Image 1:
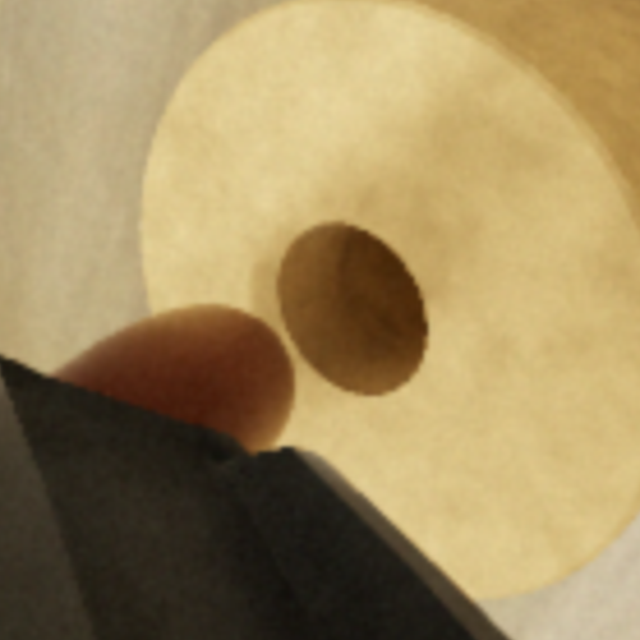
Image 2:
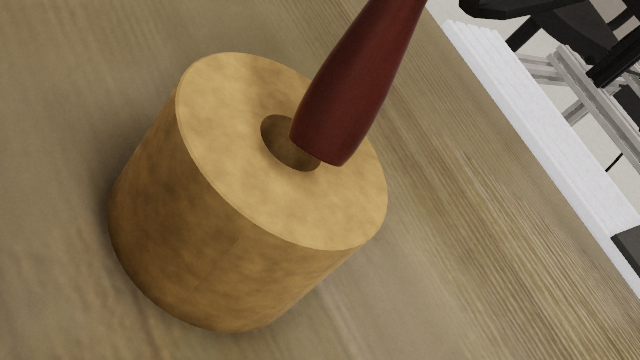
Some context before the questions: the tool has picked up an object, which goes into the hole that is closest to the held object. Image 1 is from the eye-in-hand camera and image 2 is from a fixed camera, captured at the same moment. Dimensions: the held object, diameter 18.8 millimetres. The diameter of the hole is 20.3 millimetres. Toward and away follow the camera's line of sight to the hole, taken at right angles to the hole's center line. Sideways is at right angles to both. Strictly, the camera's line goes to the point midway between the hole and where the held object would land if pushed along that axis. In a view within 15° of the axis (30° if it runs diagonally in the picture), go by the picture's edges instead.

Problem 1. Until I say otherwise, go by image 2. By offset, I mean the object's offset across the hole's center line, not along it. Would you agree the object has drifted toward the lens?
Yes
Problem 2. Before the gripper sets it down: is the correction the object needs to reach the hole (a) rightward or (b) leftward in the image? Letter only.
b
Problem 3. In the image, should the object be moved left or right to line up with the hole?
Left
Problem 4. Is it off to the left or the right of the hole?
right
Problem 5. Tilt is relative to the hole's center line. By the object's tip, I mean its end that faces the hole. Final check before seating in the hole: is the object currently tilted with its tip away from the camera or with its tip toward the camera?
It is tilted with its tip 25° toward the camera.
